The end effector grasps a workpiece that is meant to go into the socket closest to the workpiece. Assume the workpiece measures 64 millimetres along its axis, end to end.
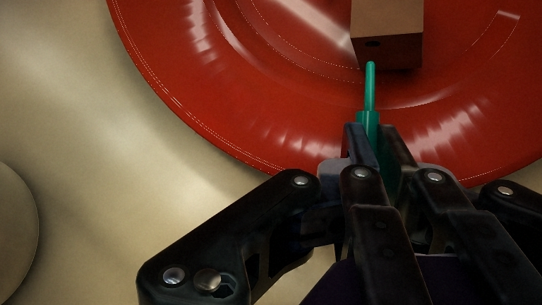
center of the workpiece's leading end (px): x=370, y=61
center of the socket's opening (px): x=372, y=43
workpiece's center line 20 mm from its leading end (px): x=369, y=108
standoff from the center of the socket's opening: 9.2 mm
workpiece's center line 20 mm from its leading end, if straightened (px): x=368, y=107
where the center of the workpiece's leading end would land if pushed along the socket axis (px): x=371, y=41
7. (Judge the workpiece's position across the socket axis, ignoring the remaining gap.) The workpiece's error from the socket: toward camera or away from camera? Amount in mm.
Toward camera, 2.3 mm.
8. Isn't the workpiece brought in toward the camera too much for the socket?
Yes
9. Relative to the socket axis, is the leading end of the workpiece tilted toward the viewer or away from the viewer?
toward
